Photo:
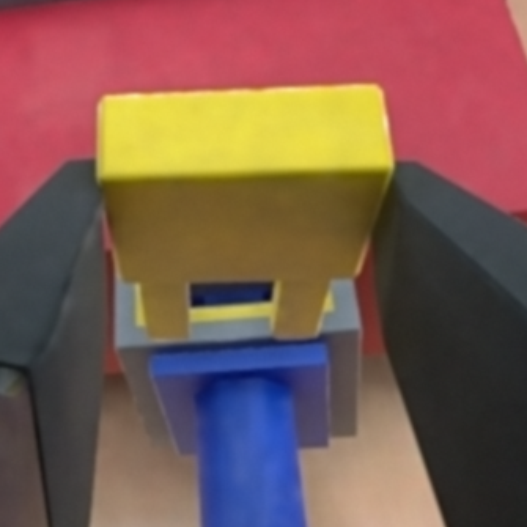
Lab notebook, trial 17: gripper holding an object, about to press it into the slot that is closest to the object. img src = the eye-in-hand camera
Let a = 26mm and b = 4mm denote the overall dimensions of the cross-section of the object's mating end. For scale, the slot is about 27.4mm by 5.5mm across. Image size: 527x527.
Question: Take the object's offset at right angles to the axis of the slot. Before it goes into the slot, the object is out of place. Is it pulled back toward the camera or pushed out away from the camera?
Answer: Pulled back

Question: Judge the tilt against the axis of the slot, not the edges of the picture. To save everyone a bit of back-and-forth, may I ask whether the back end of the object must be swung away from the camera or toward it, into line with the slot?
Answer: Away

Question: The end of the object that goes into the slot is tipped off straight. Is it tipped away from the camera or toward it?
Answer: away

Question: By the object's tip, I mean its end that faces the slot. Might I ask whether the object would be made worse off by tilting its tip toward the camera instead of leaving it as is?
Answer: No

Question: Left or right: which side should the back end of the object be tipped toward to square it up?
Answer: Left

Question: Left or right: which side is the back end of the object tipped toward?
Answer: Right

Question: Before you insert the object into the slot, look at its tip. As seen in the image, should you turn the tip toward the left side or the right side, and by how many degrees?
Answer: The right side, 5 degrees
